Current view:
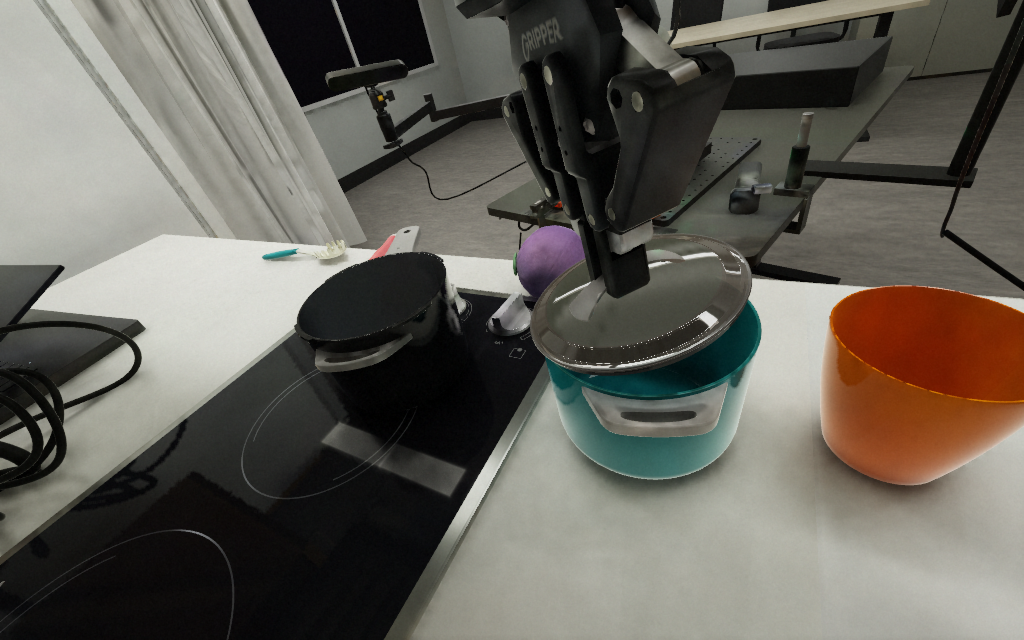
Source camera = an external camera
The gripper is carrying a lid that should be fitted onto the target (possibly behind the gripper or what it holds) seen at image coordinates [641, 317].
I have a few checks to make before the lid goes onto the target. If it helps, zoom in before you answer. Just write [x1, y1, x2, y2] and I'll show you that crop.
[400, 120, 840, 560]
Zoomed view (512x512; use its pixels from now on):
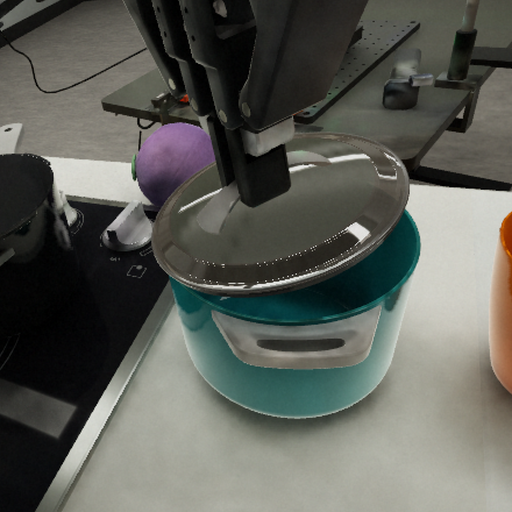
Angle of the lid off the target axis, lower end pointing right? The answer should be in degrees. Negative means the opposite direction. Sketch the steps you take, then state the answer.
Lower end at (268, 208)
10 mm back along its center line: (262, 191)
If it were straight, that would be at (267, 190)
The difference has a component of 5.3 px left
At about 2.33 px/mm, that's 5.3 / 2.33 = 2.3 mm
Its top leans asin(2.3 / 10) = 13° that way, so its lower end points right
So: +13
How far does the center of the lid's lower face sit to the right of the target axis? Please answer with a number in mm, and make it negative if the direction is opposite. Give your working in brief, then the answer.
Lower end at (268, 208), target at (281, 230)
Gap along the axis ≈ 12.5 mm
Pushed straight on, it lands at (269, 229)
Its miss has a component of 12.5 px left
Scale that way ≈ 2.22 px/mm
Offset = 12.5 / 2.22 = 5.6 mm
So: -5.6
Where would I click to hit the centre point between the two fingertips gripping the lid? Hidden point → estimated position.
(256, 189)
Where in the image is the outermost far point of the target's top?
(279, 167)
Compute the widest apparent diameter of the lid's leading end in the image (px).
256 px
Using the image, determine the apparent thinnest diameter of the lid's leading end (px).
143 px
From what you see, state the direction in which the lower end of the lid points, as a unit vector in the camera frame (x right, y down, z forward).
[0.41, 0.75, 0.52]
